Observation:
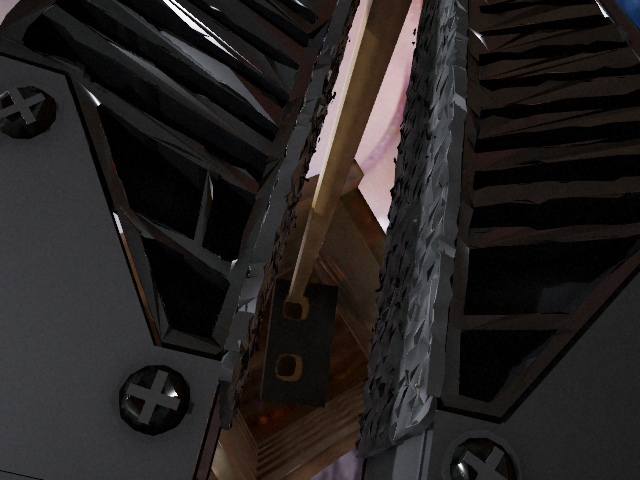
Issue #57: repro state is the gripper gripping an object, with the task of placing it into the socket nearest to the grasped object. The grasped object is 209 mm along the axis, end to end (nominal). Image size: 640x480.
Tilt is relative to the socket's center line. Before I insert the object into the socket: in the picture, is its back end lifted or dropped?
Lifted

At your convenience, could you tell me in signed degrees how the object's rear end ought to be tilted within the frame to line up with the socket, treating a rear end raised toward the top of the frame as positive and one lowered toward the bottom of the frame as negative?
-9.7°

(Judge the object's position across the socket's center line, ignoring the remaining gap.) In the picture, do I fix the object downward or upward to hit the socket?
Fix it downward in the picture.

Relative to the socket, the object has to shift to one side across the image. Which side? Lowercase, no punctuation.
right

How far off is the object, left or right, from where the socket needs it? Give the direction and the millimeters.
1 mm left
